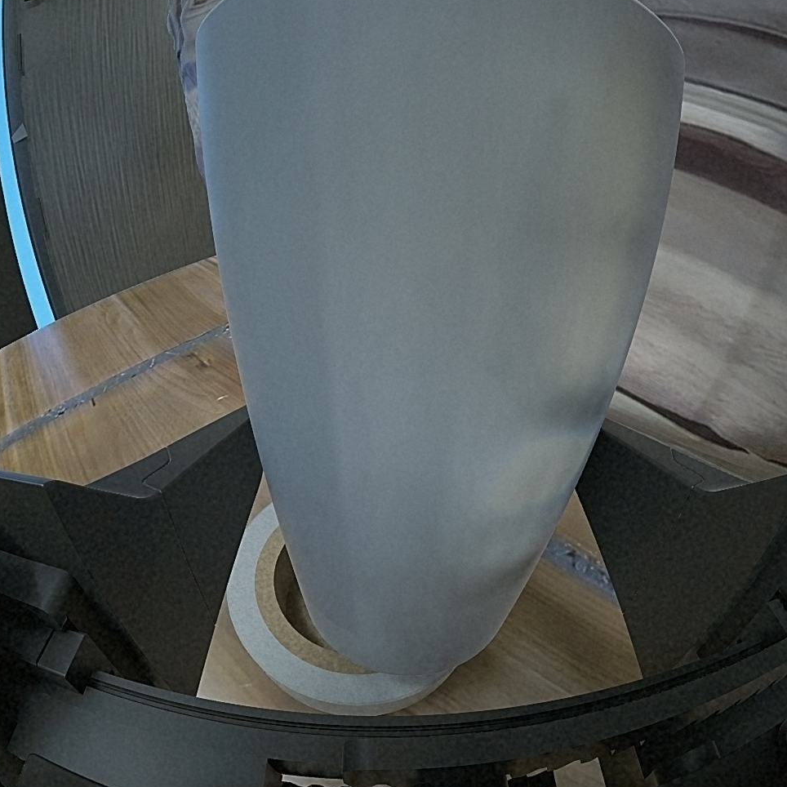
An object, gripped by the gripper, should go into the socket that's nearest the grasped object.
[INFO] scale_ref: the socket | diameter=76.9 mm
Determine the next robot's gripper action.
Tilt the object's tail end 10.2° nearer to the camera, pivoting on its bottom. Shift the object 20.2 mm to the left and 22.1 mm further from the camera. Then push it straight in.
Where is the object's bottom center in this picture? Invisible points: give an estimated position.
(407, 586)
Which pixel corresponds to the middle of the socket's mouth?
(357, 575)
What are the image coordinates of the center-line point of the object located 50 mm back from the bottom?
(417, 480)
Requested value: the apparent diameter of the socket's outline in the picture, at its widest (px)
167 px
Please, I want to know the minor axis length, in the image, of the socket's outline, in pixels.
146 px
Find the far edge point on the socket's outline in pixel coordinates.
(364, 508)
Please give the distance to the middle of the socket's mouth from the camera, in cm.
19.9 cm
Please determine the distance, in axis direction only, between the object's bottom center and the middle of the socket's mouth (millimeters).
39.8 mm
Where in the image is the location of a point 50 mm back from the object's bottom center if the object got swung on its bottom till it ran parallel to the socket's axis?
(424, 505)
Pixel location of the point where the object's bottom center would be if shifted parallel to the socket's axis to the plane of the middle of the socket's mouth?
(399, 622)
